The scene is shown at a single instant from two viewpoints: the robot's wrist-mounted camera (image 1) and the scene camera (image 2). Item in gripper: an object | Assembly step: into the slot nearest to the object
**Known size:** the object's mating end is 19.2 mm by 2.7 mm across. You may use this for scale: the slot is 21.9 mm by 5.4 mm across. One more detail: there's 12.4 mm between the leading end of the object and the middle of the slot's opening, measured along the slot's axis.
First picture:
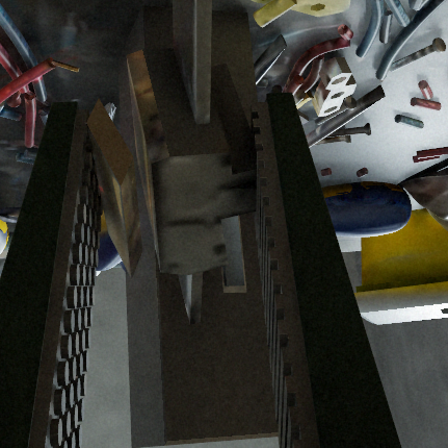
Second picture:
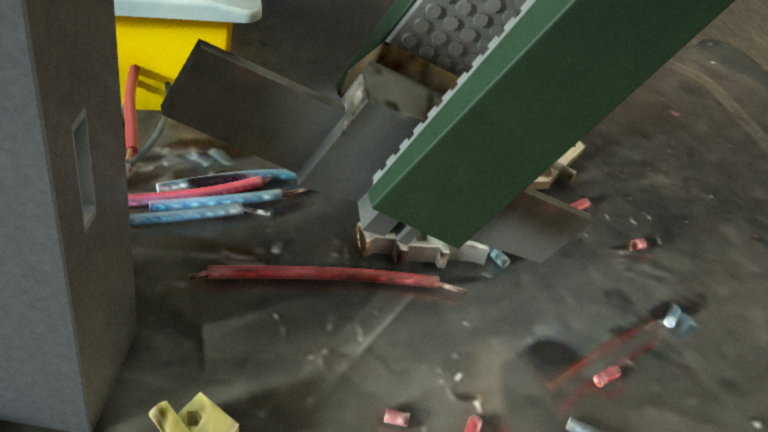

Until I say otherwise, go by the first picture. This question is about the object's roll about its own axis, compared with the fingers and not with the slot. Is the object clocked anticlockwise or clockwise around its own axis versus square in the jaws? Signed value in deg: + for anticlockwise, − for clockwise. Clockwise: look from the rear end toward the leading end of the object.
11

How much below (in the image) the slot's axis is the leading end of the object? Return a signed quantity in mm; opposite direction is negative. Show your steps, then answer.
Leading end at (186, 288), slot at (230, 242)
Gap along the axis ≈ 12.4 mm
Pushed straight in, it lands at (173, 297)
Its miss has a component of 58.8 px toward the bottom of the picture
Scale that way ≈ 4.08 px/mm
Offset = 58.8 / 4.08 = 14.4 mm
So: 14.4

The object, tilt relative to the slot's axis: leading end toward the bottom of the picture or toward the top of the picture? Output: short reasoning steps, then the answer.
Leading end at (186, 288)
50 mm back along its center line: (183, 140)
If it were straight, that would be at (258, 236)
The difference has a component of 99.7 px toward the top of the picture
At about 5.28 px/mm, that's 99.7 / 5.28 = 18.9 mm
Its rear end leans asin(18.9 / 50) = 22° that way, so its leading end points toward the bottom of the picture
So: down

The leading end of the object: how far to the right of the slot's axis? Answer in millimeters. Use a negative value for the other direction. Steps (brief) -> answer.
Leading end at (186, 288), slot at (230, 242)
Gap along the axis ≈ 12.4 mm
Pushed straight in, it lands at (173, 297)
Its miss has a component of 57.8 px to the left
Scale that way ≈ 3.86 px/mm
Offset = 57.8 / 3.86 = 15.0 mm
So: -15.0

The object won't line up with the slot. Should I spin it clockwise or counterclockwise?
Spin it 5° clockwise.

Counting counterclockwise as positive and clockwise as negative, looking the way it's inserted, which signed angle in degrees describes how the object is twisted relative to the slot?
5°

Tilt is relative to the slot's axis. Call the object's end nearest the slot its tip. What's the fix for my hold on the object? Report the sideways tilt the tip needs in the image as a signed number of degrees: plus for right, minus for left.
-15°

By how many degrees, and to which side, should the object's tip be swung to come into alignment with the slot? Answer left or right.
15 degrees, left
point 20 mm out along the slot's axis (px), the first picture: (256, 222)
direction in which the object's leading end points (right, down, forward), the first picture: [0.01, 0.75, 0.66]
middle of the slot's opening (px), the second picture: (85, 172)
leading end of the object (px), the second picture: (178, 77)
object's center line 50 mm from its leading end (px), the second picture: (399, 167)
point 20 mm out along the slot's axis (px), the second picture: (194, 193)
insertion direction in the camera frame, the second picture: [-0.98, -0.18, -0.04]
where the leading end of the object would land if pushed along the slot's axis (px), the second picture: (111, 64)
